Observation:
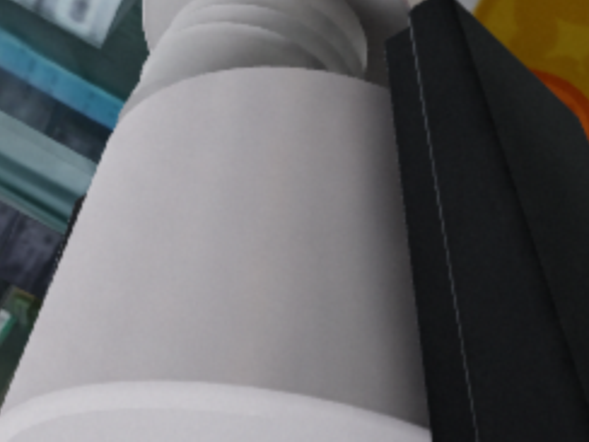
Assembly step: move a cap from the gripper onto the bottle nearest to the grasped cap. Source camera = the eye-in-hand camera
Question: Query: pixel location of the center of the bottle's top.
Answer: (223, 167)
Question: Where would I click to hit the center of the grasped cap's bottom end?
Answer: (293, 205)
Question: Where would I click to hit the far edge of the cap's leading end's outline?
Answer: (252, 296)
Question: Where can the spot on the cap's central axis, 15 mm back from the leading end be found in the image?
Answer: (277, 355)
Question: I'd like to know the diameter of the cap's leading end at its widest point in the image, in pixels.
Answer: 395
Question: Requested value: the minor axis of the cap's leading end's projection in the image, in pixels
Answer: 237
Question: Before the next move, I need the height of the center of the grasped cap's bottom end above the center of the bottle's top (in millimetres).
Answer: 3.8
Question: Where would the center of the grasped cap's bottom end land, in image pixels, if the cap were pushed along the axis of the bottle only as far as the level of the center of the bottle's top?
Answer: (301, 178)
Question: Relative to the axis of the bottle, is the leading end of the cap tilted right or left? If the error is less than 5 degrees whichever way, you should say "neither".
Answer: Left
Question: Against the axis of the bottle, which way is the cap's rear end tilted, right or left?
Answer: Right
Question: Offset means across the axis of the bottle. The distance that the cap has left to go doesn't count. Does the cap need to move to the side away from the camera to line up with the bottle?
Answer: Yes
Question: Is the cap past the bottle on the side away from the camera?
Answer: No
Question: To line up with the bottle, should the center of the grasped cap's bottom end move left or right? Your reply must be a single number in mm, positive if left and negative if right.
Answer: 8.5
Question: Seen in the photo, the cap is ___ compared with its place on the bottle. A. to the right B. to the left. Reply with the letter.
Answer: A
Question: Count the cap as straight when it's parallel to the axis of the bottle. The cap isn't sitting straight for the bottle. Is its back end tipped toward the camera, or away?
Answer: Away
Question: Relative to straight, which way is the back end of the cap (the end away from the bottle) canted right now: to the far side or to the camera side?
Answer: Far side
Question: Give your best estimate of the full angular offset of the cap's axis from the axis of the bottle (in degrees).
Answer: 10
